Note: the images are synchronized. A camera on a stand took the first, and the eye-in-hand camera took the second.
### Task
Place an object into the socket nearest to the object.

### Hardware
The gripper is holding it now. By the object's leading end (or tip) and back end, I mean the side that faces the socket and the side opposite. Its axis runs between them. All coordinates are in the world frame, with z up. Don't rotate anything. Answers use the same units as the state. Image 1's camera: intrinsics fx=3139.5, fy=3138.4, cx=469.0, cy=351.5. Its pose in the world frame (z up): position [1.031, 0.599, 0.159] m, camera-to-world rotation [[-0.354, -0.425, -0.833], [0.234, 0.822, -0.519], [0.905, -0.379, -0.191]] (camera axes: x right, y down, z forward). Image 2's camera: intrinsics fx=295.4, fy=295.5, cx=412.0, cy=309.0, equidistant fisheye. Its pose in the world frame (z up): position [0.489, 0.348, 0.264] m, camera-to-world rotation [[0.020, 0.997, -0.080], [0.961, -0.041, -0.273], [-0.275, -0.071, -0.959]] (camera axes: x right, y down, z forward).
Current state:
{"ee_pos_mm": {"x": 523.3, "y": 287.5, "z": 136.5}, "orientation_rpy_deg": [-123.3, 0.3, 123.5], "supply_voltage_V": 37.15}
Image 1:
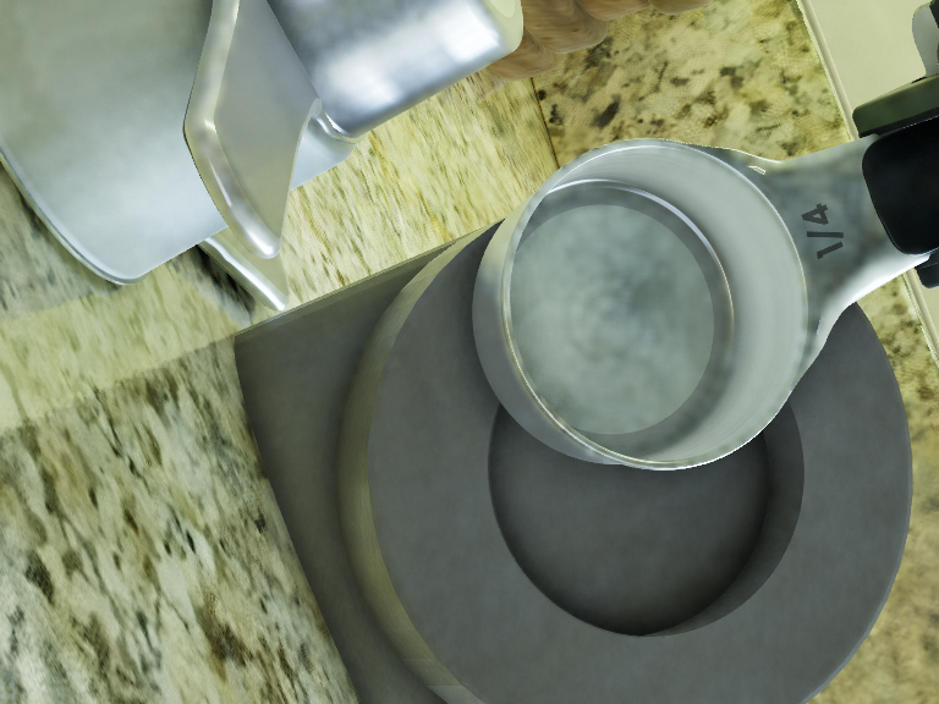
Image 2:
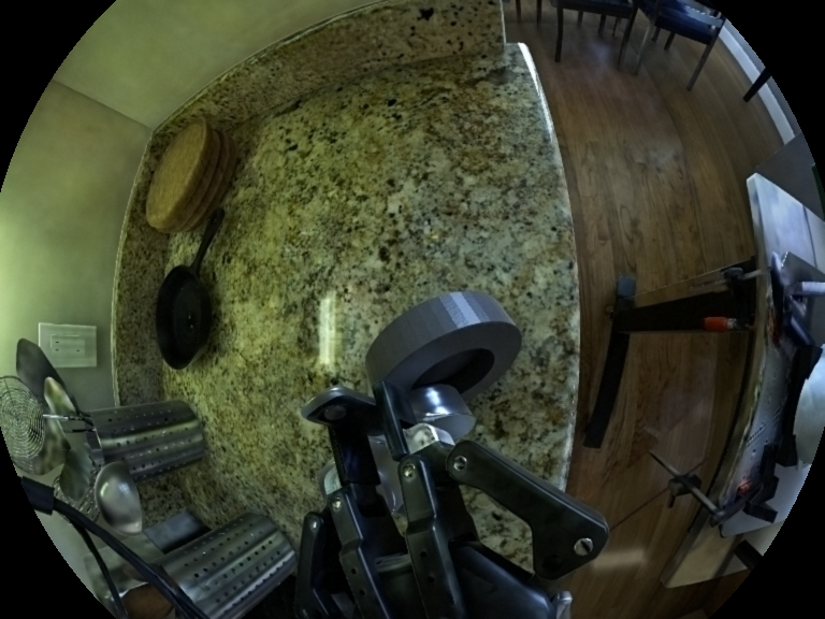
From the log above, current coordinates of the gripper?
{"x": 523.3, "y": 287.5, "z": 136.5}
